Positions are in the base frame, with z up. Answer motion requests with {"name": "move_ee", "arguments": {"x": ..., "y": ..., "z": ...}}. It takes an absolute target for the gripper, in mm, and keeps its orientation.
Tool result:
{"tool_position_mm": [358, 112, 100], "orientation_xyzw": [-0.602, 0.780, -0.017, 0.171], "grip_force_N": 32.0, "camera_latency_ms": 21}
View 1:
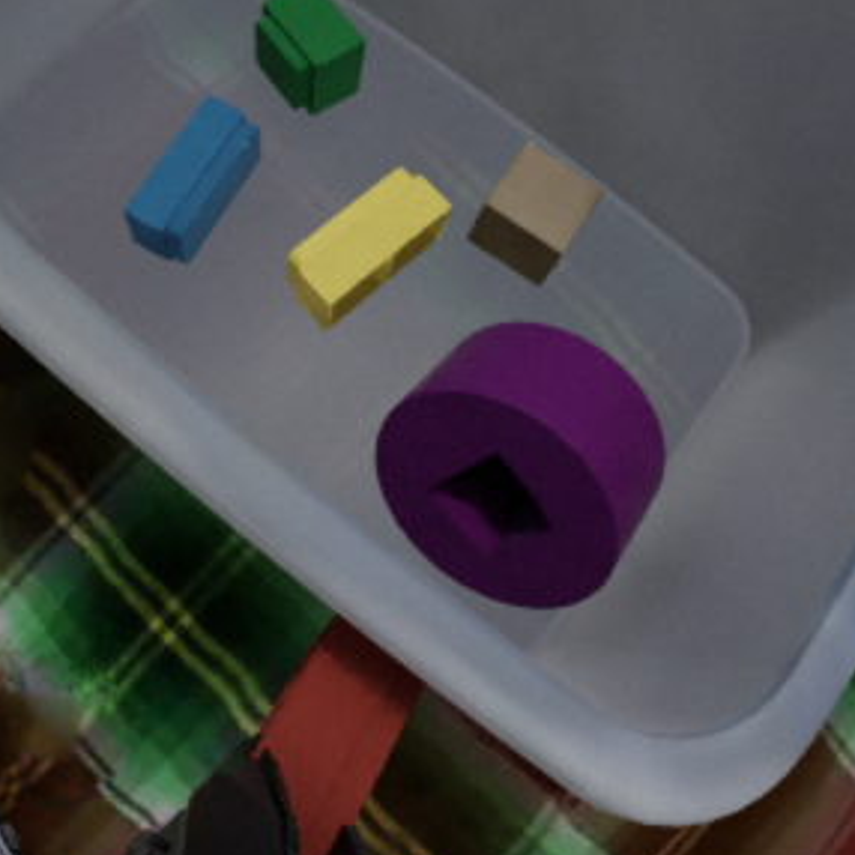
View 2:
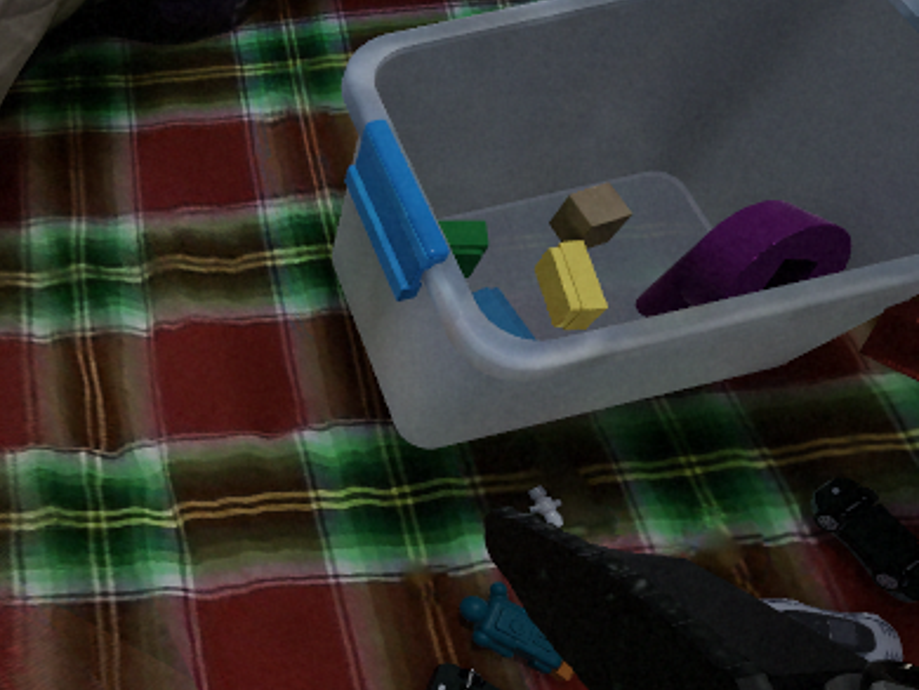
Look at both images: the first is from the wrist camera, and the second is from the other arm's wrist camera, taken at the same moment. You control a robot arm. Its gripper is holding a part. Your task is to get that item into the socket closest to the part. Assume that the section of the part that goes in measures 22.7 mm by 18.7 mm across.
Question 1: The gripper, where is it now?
[358, 112, 100]

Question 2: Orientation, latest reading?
[-0.602, 0.780, -0.017, 0.171]
